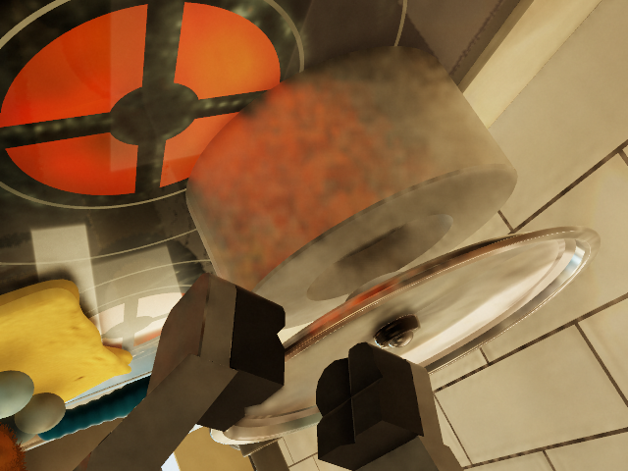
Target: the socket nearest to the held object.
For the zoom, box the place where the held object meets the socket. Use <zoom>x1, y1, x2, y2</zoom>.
<zoom>210, 140, 540, 470</zoom>
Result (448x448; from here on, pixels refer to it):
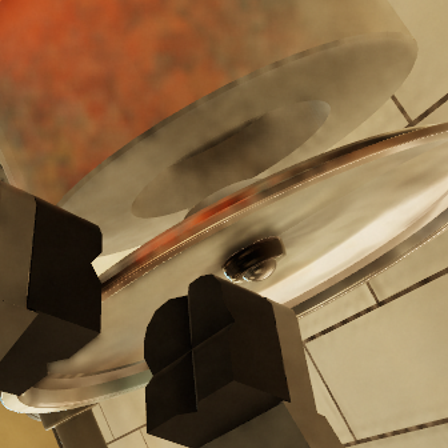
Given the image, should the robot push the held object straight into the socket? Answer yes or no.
No. Swing the held object's tail end 7° away from the camera, pivoting on its leading end. Shift the held object 4.5 mm right and 2.5 mm away from the camera. Then guide it straight in.
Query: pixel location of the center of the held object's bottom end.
(225, 204)
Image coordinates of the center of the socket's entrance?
(231, 163)
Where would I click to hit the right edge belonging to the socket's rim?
(330, 109)
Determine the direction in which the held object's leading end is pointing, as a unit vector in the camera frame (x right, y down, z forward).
[-0.40, -0.80, 0.44]
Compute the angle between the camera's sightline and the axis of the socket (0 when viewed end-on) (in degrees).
76°
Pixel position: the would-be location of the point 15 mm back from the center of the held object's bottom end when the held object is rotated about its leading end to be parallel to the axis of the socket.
(266, 279)
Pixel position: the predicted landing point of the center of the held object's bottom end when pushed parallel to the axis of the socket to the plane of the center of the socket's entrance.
(207, 172)
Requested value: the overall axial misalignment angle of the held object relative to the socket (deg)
7°
